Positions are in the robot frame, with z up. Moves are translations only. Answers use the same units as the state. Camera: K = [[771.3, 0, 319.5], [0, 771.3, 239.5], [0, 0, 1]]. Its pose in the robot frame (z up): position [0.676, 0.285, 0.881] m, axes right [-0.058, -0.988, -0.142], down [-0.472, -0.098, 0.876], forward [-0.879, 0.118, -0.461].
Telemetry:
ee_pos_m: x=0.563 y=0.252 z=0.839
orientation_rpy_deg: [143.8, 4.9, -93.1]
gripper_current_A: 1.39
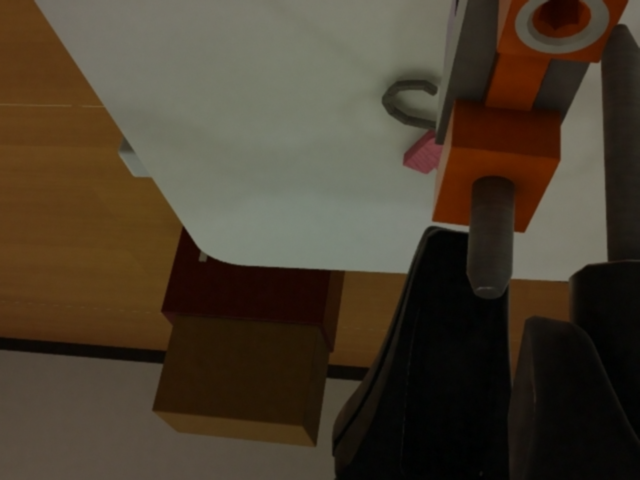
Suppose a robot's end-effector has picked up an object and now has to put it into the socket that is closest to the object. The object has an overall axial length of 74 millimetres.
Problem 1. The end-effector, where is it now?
x=0.563 y=0.252 z=0.839
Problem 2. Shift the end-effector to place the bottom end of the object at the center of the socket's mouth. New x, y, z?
x=0.560 y=0.260 z=0.836
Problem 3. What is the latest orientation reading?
[143.8, 4.9, -93.1]
